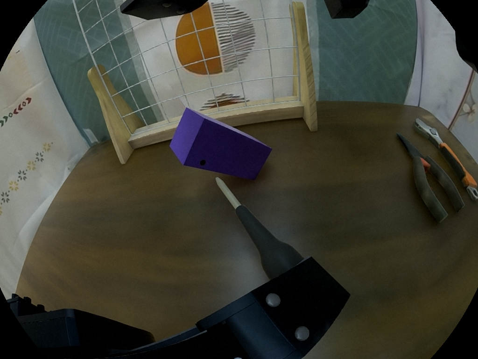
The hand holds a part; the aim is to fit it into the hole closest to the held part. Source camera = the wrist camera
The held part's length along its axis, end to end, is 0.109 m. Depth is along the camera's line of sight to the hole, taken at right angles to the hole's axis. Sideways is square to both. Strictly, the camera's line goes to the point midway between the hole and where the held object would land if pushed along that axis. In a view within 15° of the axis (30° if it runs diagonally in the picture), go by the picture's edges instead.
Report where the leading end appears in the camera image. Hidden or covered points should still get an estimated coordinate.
[216, 178]
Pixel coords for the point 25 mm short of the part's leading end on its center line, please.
[232, 199]
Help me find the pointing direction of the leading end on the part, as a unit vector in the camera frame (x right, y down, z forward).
[-0.50, -0.56, 0.66]
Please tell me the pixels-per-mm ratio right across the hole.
1.1
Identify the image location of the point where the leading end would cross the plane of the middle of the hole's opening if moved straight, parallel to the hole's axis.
[201, 161]
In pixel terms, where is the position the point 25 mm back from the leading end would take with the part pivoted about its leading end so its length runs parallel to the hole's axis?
[235, 197]
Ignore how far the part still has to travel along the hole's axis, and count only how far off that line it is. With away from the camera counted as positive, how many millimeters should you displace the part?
2.2 mm
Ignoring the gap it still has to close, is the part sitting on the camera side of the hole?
Yes
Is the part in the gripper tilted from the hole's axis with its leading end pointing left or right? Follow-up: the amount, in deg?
4° right
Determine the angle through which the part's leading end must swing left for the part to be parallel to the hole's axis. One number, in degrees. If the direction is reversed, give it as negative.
4
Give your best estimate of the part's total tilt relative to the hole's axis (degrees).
5
